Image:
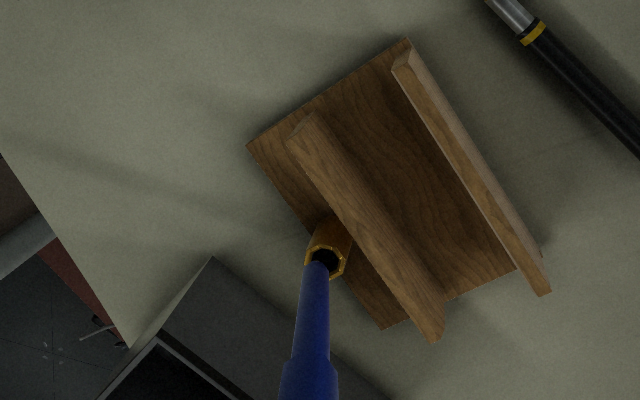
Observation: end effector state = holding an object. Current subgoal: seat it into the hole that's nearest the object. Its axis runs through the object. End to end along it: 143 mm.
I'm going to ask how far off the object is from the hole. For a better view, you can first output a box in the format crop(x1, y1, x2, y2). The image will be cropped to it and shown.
crop(280, 230, 380, 330)
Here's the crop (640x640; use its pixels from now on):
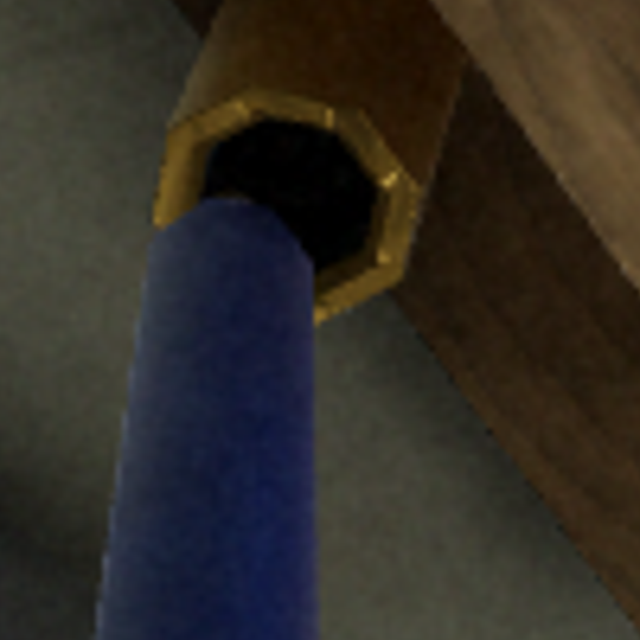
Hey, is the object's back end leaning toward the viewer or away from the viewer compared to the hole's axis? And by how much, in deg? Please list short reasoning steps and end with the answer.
If it were straight, the object would be seen about 32° from end-on
It's seen about 17° from end-on
Its back end leans 32 - 17 = 15° toward the viewer, so its leading end points away from the viewer
Answer: Toward, 15°
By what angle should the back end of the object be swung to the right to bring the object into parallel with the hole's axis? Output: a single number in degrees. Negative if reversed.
-5
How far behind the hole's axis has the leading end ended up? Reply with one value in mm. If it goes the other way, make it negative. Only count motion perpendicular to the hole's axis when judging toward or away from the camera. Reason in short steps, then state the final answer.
Leading end at x=231, y=210, hole at x=284, y=206
Gap along the axis ≈ 0.7 mm
Pushed straight in, it lands at x=233, y=205
Its miss has a component of 16.2 px away from the viewer
Scale that way ≈ 13.06 px/mm
Offset = 16.2 / 13.06 = 1.2 mm
Answer: 1.2
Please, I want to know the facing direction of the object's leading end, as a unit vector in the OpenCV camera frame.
[0.01, -0.18, 0.98]
